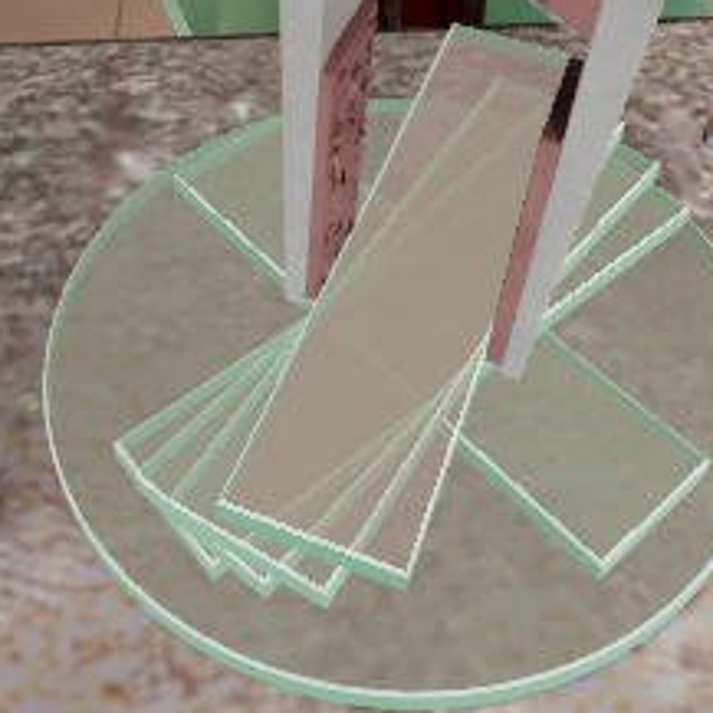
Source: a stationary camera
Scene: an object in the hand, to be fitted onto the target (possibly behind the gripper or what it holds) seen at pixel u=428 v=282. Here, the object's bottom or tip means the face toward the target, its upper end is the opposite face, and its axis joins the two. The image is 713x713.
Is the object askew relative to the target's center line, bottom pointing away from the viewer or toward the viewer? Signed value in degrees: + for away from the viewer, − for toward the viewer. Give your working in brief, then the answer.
If it were straight, the object would be seen about 41° from end-on
It's seen about 40° from end-on
Its upper end leans 41 - 40 = 1° toward the viewer, so its bottom points away from the viewer
So: +1
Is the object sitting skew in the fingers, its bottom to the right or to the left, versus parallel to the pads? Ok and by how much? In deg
Hard to tell from this view: somewhere between 17° left and 14° right. A closer look or another angle would help.
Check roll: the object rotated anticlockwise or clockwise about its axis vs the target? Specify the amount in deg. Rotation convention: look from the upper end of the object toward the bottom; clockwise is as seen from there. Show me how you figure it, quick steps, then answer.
Across its bottom, its midline runs from (356, 231) to (511, 282)
Matched to the target, that would run from (362, 221) to (506, 293)
So it's rolled about 11° anticlockwise
So: 11° anticlockwise
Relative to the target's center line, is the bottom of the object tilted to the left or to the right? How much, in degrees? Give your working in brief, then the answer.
Bottom at (432, 256)
10 mm back along its center line: (439, 220)
If it were straight, that would be at (435, 218)
The difference has a component of 4.4 px to the right
At about 5.72 px/mm, that's 4.4 / 5.72 = 0.8 mm
Its upper end leans asin(0.8 / 10) = 5° that way, so its bottom points to the left
So: 5° left
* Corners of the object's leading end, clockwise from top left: (450, 37), (582, 75), (405, 591), (216, 517)
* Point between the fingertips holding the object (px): (418, 291)
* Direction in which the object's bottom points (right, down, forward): [-0.07, 0.73, 0.68]
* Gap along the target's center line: 7.3 mm
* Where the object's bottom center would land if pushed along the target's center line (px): (431, 282)
